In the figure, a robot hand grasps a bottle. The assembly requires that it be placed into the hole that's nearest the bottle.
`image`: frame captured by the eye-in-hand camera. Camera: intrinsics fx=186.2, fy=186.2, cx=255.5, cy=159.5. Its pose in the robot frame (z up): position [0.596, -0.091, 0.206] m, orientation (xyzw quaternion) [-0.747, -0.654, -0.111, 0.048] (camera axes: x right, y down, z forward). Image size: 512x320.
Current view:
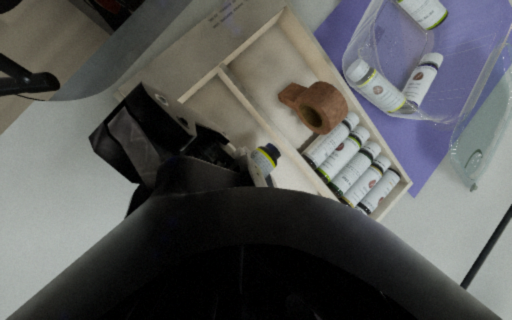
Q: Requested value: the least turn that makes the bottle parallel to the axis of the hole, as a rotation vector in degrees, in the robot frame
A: [5, 3, 0]
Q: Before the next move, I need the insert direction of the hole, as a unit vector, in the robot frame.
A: [-0.55, 0.83, 0.00]
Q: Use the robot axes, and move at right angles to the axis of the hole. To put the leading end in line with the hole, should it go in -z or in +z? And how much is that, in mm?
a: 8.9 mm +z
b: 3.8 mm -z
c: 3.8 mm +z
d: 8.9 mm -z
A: d
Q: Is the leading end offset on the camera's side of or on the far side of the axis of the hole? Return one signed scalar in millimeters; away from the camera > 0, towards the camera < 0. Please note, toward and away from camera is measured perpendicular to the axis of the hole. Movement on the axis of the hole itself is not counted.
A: -9.3
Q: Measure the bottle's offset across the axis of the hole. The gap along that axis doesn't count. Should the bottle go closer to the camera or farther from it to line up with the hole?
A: Farther
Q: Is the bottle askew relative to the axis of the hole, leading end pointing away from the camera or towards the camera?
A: away
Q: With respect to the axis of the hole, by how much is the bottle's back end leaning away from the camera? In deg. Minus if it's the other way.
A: -6
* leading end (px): (274, 149)
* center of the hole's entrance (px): (311, 116)
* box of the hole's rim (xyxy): [301, 105, 322, 127]
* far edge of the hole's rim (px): (306, 121)
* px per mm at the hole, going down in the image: 1.0
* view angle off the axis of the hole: 62°
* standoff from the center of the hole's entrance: 51.1 mm
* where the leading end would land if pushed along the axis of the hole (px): (314, 113)
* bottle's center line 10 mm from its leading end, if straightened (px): (265, 157)
